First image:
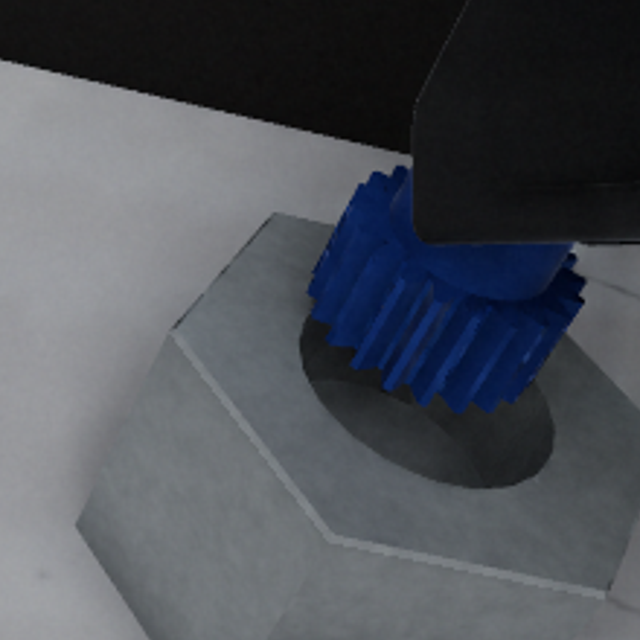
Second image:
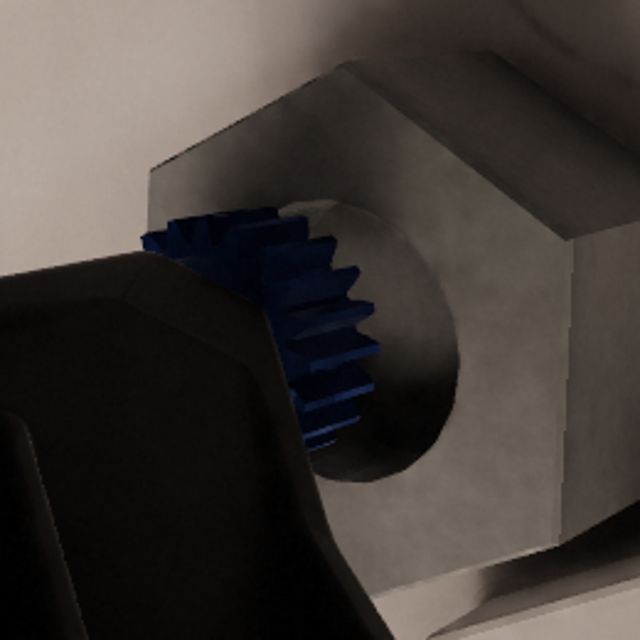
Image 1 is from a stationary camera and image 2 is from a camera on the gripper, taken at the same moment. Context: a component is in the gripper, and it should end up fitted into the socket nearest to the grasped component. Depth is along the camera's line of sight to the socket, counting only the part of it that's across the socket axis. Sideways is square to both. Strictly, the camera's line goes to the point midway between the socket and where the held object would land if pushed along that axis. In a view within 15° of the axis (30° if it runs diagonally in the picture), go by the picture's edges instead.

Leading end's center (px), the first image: (418,328)
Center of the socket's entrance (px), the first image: (427,385)
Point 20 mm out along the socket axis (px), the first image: (528,227)
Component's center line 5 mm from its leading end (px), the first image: (442,288)
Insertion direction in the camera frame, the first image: [-0.25, 0.71, 0.65]
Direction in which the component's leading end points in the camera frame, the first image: [-0.25, 0.72, 0.64]
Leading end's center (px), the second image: (273,329)
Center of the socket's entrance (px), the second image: (330,340)
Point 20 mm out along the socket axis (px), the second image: (199,379)
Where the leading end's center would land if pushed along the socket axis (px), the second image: (299,321)
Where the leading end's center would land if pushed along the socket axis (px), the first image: (398,360)

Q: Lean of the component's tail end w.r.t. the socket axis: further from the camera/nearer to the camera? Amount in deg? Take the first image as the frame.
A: Further, 1°

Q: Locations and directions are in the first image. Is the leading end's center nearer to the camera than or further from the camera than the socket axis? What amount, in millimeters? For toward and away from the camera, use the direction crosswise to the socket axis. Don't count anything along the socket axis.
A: Further, 1.1 mm

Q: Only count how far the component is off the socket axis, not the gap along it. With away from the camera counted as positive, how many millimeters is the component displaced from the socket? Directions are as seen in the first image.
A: 1.1 mm

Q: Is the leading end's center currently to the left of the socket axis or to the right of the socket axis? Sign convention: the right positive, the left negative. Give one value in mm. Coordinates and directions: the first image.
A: -3.4

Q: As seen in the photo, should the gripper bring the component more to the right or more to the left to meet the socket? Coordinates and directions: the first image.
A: It should bring it more to the right.
